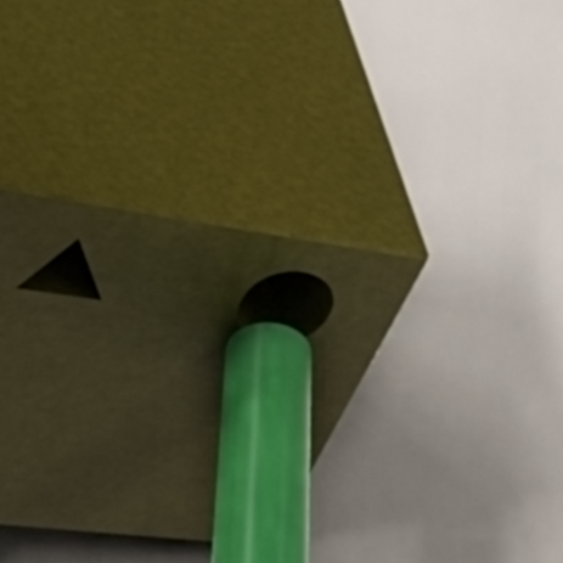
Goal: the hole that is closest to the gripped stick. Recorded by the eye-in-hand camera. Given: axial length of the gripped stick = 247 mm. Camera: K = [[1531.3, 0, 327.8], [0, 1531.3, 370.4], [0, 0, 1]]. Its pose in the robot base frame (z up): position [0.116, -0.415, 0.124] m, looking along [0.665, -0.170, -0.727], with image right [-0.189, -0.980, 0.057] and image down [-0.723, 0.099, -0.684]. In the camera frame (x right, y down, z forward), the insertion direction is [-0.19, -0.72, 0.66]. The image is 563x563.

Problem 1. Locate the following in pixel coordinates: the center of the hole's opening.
x=285, y=308
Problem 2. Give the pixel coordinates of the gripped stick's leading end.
x=268, y=352
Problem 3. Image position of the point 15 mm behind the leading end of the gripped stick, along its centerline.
x=262, y=477
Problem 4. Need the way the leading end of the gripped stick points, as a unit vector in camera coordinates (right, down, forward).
[0.01, -0.74, 0.68]
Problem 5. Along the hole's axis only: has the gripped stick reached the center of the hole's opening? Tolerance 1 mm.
yes
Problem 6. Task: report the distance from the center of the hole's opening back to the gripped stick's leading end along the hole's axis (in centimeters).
0.10
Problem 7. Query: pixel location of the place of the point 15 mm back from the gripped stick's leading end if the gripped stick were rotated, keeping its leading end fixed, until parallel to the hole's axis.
x=296, y=475
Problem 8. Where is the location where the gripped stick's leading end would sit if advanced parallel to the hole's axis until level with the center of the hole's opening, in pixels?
x=266, y=345
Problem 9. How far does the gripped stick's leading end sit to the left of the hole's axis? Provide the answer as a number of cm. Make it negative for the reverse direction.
0.25
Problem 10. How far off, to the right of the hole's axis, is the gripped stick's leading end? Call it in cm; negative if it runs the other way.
-0.25
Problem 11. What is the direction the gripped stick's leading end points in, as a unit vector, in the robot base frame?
[0.98, -0.20, 0.01]
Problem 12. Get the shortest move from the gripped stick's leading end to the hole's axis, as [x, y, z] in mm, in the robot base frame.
[0.0, -1.6, 4.7]
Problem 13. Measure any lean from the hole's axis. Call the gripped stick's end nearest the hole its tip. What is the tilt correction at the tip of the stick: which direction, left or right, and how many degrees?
Left, 11°
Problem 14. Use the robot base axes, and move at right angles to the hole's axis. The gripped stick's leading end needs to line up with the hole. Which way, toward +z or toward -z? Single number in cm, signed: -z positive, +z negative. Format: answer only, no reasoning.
-0.47
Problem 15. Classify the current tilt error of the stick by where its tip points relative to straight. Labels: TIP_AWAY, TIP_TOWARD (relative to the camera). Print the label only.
TIP_AWAY
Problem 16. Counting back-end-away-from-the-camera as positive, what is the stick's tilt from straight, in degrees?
-2 degrees
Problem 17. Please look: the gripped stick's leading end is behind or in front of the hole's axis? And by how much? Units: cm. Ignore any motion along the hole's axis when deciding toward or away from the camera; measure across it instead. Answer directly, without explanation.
0.43 cm behind
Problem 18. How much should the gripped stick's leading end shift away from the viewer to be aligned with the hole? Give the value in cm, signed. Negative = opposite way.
-0.43
